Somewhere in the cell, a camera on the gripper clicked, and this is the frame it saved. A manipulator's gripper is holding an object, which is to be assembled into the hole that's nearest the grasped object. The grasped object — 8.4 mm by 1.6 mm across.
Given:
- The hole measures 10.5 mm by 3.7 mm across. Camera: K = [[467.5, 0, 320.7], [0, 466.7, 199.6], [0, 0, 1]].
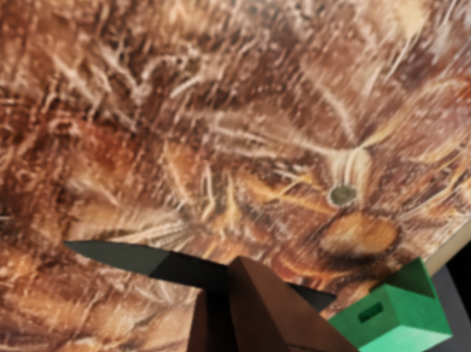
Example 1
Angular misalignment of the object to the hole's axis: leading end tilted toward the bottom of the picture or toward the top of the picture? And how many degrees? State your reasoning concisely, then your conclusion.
Leading end at [327, 304]
50 mm back along its center line: [196, 272]
If it were straight, that would be at [190, 275]
The difference has a component of 3.9 px toward the top of the picture
At about 4.46 px/mm, that's 3.9 / 4.46 = 0.9 mm
Its rear end leans asin(0.9 / 50) = 1° that way, so its leading end points toward the bottom of the picture
Answer: 1° down

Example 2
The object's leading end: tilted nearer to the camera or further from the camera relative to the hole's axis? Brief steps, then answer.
If it were straight, the object would be seen about 40° from end-on
It's seen about 38° from end-on
Its rear end leans 40 - 38 = 2° nearer to the camera, so its leading end points further from the camera
Answer: further

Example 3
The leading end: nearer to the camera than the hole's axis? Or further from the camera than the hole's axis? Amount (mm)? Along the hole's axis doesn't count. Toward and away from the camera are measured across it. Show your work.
Leading end at [327, 304], hole at [370, 312]
Gap along the axis ≈ 25.4 mm
Pushed straight in, it lands at [373, 314]
Its miss has a component of 3.7 px nearer to the camera
Scale that way ≈ 2.4 px/mm
Offset = 3.7 / 2.4 = 1.5 mm
Answer: 1.5 mm nearer

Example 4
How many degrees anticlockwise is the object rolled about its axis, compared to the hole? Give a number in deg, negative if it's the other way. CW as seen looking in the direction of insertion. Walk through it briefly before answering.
Across its leading end, its midline runs from [317, 312] to [337, 296]
Matched to the hole, that would run from [317, 310] to [337, 298]
So it's rolled about 8° anticlockwise
Answer: 8

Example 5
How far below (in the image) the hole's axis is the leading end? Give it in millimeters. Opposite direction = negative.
0.3

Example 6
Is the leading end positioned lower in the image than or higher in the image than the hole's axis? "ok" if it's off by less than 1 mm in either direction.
ok
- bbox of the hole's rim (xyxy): [357, 300, 383, 324]
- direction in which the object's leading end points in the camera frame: [0.61, 0.31, 0.73]
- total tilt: 2°
